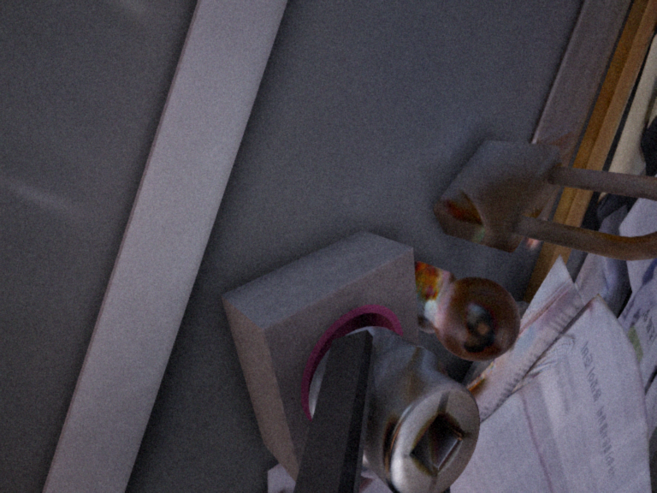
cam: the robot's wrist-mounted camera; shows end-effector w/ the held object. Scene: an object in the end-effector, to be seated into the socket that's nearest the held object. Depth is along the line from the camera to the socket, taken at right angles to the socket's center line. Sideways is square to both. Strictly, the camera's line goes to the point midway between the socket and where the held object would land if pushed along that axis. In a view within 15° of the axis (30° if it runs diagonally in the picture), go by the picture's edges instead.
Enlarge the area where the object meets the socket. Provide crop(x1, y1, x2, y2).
crop(200, 203, 490, 493)
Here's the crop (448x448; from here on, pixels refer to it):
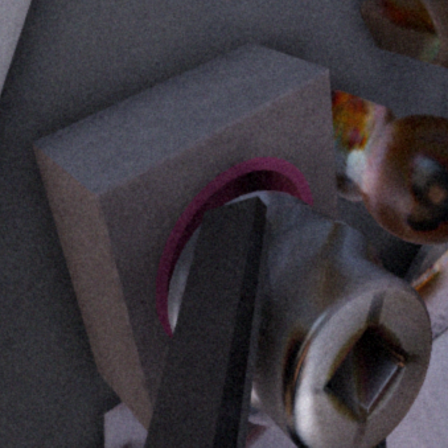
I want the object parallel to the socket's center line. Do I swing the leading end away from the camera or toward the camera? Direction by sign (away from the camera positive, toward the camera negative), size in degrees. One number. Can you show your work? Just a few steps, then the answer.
If it were straight, the object would be seen about 54° from end-on
It's seen about 43° from end-on
Its rear end leans 54 - 43 = 11° toward the camera, so its leading end points away from the camera
So: -11
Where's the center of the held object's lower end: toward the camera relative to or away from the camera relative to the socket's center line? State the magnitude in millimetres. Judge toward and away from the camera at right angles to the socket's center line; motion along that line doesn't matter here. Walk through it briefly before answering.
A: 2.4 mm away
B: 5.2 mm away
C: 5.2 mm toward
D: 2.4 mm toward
Leading end at x=249, y=279, socket at x=241, y=254
Gap along the axis ≈ 9.8 mm
Pushed straight in, it lands at x=222, y=258
Its miss has a component of 13.4 px toward the camera
Scale that way ≈ 2.6 px/mm
Offset = 13.4 / 2.6 = 5.2 mm
So: C
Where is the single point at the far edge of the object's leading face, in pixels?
x=303, y=318
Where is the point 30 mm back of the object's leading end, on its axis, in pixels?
x=337, y=349
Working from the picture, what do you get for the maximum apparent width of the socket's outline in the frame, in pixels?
184 px
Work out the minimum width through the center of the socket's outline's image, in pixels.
113 px
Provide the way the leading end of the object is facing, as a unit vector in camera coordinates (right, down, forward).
[-0.48, -0.16, 0.86]
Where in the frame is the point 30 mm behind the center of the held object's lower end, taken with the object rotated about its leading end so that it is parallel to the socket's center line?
x=353, y=356
